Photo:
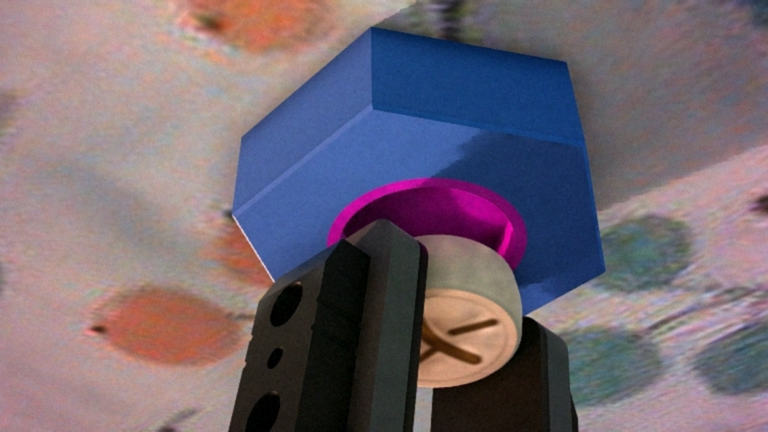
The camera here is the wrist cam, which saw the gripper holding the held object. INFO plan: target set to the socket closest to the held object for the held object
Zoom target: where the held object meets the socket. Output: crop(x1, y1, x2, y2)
crop(240, 122, 550, 432)
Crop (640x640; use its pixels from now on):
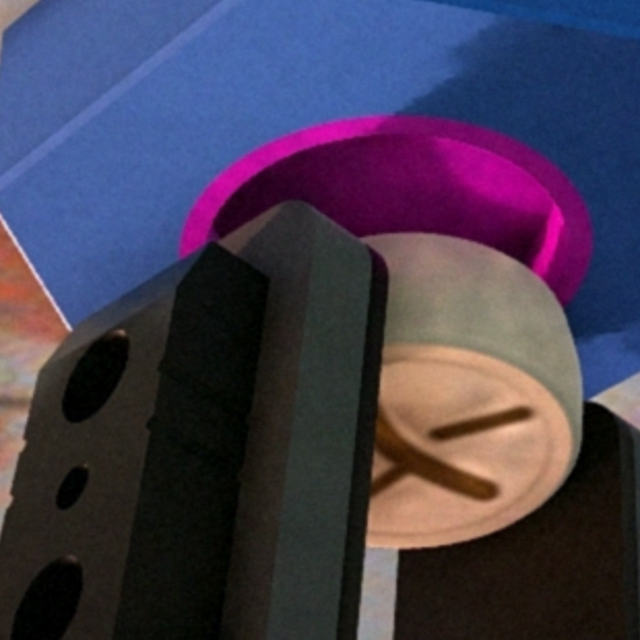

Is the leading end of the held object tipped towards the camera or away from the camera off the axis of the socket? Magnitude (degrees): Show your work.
Leading end at [402, 343]
10 mm back along its center line: [407, 450]
If it were straight, that would be at [410, 457]
The difference has a component of 5.9 px towards the camera
At about 7.89 px/mm, that's 5.9 / 7.89 = 0.7 mm
Its back end leans asin(0.7 / 10) = 4° that way, so its leading end points away from the camera
Answer: away, 4 deg

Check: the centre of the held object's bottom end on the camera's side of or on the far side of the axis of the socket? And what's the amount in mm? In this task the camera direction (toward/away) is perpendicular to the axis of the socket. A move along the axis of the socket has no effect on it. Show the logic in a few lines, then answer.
Leading end at [402, 343], socket at [385, 258]
Gap along the axis ≈ 3.2 mm
Pushed straight in, it lands at [400, 309]
Its miss has a component of 52.0 px away from the camera
Scale that way ≈ 8.44 px/mm
Offset = 52.0 / 8.44 = 6.2 mm
Answer: far side, 6.2 mm

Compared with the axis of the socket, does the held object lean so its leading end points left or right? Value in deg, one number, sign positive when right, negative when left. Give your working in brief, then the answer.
Leading end at [402, 343]
10 mm back along its center line: [407, 450]
If it were straight, that would be at [410, 457]
The difference has a component of 2.0 px left
At about 14.25 px/mm, that's 2.0 / 14.25 = 0.1 mm
Its back end leans asin(0.1 / 10) = 1° that way, so its leading end points right
Answer: 1

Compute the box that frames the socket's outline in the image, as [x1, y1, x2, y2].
[205, 134, 566, 364]

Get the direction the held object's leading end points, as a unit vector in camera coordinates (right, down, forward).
[0.00, -0.70, 0.71]

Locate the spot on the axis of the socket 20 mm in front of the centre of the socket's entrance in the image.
[400, 494]

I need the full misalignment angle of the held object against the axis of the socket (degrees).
4 deg
